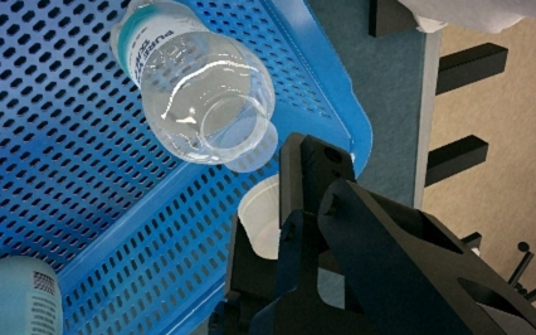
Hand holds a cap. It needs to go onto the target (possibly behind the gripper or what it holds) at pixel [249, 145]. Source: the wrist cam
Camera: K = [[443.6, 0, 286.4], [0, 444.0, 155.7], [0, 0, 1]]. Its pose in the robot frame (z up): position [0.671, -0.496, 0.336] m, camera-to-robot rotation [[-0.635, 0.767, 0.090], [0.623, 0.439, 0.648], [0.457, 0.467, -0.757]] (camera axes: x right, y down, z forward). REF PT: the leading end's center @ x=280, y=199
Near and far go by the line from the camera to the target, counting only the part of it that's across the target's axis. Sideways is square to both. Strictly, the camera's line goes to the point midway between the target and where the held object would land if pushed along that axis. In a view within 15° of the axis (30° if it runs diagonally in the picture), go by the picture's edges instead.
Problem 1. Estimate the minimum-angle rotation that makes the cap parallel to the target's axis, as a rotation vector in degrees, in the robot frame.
[10, -17, 0]

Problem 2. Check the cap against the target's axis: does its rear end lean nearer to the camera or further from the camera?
further

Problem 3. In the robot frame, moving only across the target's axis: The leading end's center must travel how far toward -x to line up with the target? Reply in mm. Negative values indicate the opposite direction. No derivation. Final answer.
4

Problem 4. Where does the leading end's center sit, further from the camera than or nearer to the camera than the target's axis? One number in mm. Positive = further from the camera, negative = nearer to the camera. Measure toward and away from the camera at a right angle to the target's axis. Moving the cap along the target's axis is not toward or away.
1

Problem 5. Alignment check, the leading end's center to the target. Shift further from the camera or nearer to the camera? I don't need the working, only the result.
nearer

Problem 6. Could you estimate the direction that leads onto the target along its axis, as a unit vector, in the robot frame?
[0.00, 0.00, -1.00]

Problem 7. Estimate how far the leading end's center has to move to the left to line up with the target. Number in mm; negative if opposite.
-4

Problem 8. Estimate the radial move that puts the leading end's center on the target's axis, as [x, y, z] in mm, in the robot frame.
[-4.2, -0.2, 0.0]

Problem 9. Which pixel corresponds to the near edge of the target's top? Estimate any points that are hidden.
x=232, y=124

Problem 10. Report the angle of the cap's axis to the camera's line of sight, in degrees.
59°

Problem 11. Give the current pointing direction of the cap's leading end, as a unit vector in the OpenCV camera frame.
[-0.35, -0.73, 0.58]

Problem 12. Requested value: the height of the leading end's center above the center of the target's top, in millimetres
33 mm

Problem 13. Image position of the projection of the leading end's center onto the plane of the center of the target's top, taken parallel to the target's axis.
x=243, y=153
